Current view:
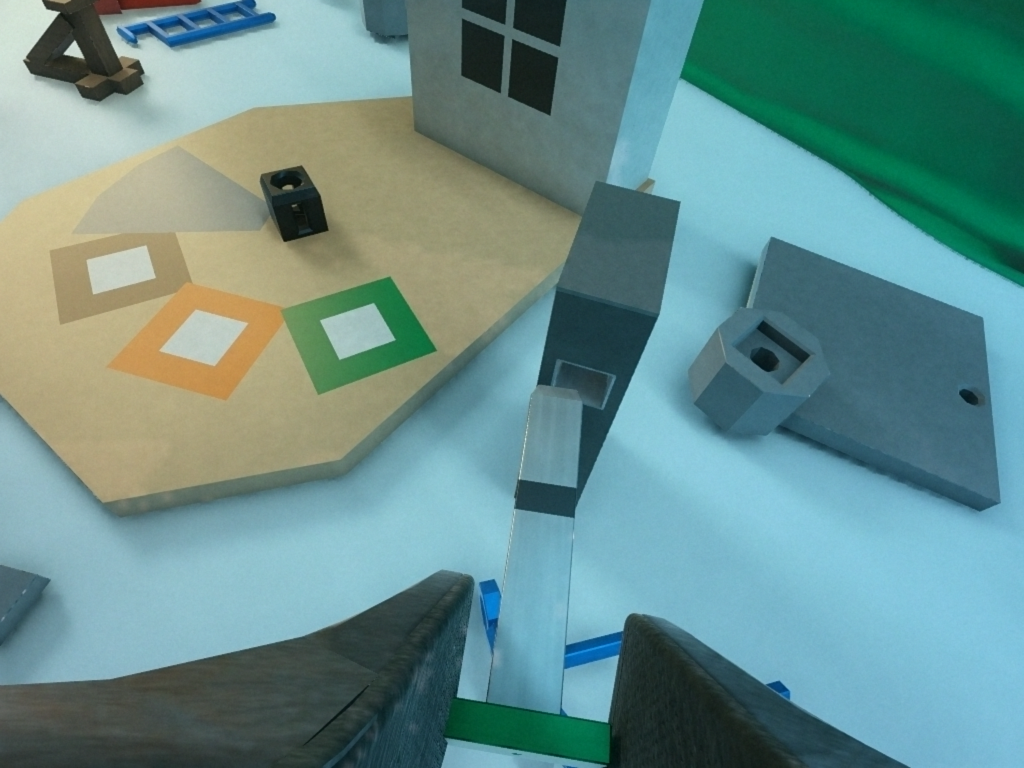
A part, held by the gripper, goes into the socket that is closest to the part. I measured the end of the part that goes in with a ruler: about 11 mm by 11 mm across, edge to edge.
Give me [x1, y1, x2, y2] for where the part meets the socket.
[420, 240, 780, 600]
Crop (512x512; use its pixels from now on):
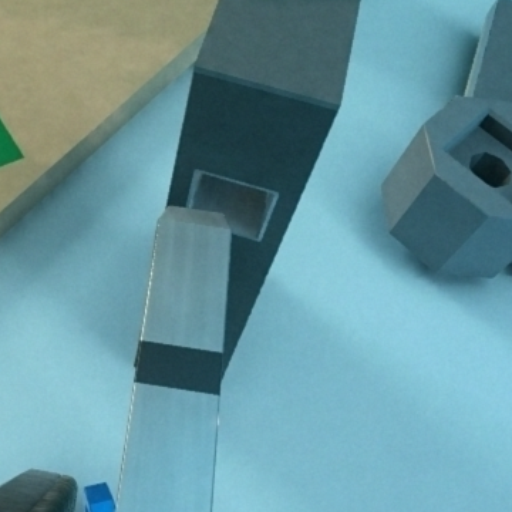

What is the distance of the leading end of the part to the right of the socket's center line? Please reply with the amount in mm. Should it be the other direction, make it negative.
-4.8

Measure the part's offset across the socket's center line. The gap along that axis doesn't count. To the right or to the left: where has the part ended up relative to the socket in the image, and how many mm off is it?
To the left, 4.8 mm

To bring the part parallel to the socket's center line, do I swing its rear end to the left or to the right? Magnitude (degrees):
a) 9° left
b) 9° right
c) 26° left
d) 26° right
a

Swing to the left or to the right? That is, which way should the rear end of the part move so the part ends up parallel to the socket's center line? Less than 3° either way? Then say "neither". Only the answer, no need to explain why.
left

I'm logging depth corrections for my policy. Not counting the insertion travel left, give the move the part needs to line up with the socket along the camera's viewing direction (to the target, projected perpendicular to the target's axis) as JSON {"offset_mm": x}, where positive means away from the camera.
{"offset_mm": 4.9}
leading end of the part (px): (192,224)
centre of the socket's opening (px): (228,206)
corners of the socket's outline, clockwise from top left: (197,171), (275,194), (257,239), (186,218)
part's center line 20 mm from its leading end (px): (179,338)
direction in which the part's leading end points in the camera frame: [0.14, -0.78, 0.61]
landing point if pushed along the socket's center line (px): (206,180)
